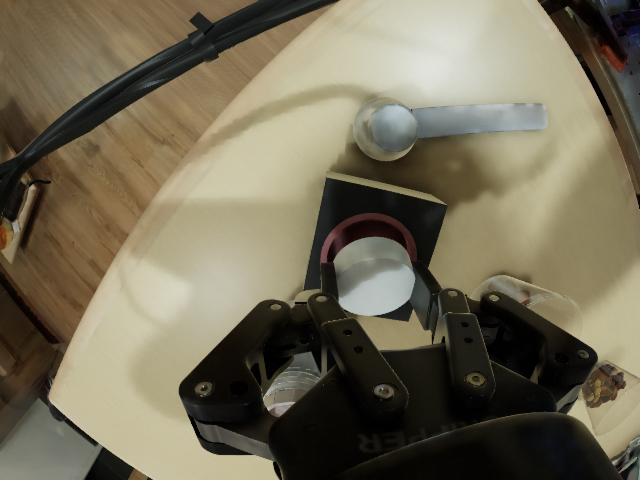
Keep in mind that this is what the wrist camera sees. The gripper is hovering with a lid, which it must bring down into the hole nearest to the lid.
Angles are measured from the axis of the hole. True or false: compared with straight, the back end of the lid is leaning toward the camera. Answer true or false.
false
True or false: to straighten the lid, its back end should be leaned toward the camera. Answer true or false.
true
